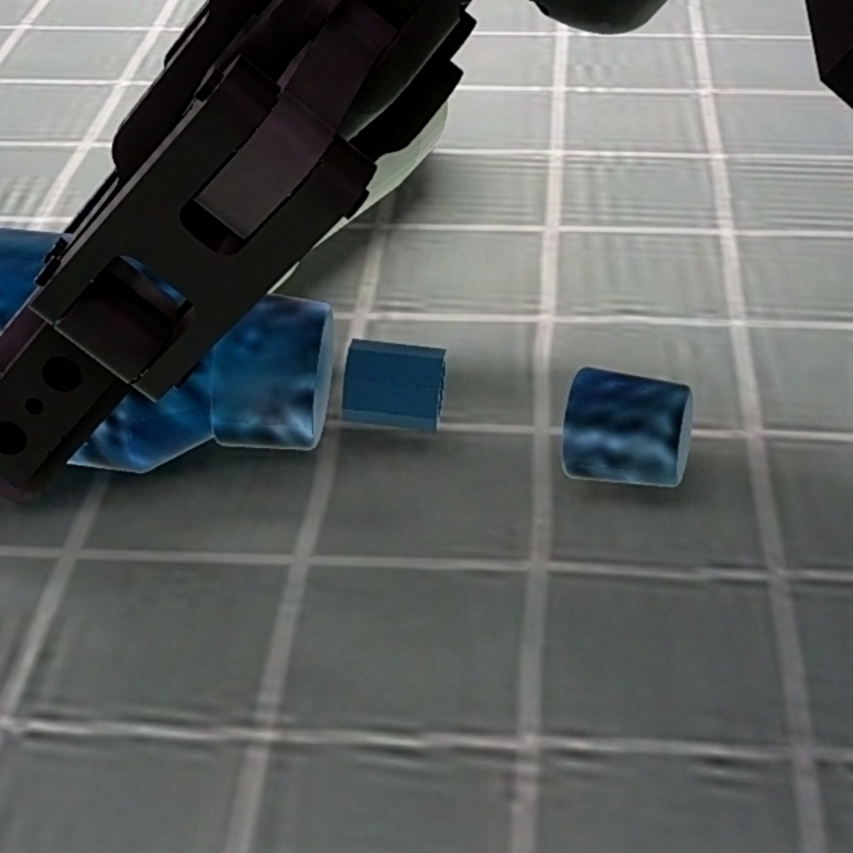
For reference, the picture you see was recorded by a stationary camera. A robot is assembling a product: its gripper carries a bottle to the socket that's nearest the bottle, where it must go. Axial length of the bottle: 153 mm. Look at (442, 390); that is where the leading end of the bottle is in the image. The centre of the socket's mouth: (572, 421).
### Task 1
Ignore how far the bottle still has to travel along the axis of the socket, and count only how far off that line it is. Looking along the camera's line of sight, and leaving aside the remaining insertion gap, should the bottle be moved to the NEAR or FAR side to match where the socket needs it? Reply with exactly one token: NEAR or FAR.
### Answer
NEAR

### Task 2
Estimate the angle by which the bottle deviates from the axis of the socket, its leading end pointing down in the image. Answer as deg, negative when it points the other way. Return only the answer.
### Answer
-1

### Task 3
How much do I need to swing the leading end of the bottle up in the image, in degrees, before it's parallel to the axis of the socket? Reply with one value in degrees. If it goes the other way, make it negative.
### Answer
-1

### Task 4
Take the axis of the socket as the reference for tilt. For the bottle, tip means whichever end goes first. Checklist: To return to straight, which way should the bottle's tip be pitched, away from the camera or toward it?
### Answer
The tip should be pitched 10° toward the camera.

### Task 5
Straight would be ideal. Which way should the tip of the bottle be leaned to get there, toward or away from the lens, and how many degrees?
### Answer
Toward the lens, 10°
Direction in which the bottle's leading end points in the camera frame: [0.99, 0.11, -0.06]
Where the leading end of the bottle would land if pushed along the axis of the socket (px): (582, 409)
